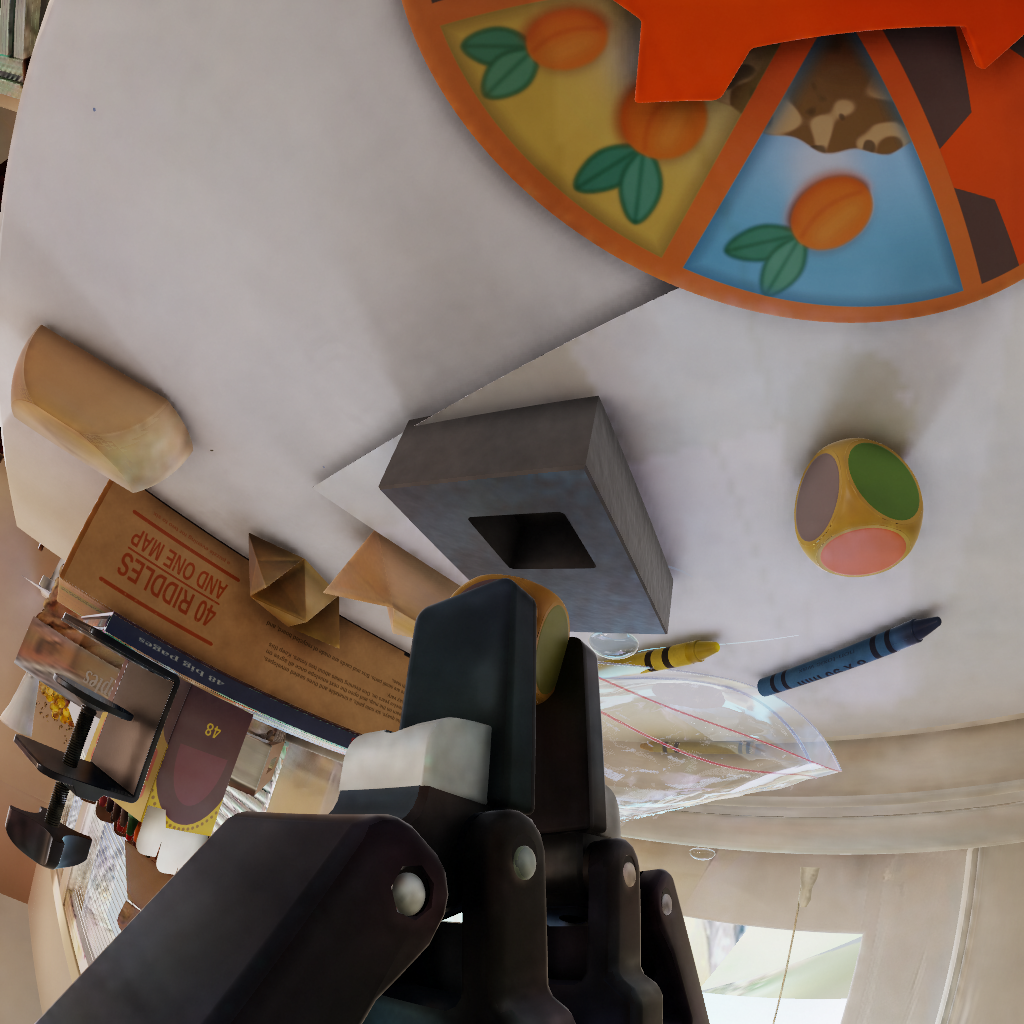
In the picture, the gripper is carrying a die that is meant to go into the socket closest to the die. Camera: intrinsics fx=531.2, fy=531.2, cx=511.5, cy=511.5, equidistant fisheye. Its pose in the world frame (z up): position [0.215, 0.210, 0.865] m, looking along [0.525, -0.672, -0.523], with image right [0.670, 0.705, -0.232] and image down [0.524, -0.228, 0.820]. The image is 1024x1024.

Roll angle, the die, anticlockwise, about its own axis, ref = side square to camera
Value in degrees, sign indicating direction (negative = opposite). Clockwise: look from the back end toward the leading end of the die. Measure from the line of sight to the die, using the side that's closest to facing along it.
26
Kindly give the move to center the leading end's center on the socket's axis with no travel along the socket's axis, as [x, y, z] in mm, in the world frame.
[0.0, 0.1, 0.0]
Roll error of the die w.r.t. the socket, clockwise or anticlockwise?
clockwise
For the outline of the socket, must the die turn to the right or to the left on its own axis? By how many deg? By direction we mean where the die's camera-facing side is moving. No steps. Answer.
left, 6°
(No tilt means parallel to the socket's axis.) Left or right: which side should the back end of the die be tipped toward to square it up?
Right
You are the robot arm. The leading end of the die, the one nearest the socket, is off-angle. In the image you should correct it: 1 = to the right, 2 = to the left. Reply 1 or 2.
2
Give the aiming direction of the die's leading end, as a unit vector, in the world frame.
[0.04, 0.04, -1.00]
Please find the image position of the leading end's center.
(519, 597)
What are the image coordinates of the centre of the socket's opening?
(533, 543)
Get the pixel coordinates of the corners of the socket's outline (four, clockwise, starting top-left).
(465, 517), (563, 511), (597, 568), (510, 569)
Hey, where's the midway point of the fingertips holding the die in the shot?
(513, 631)
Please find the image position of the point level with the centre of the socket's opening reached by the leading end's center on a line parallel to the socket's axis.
(533, 543)
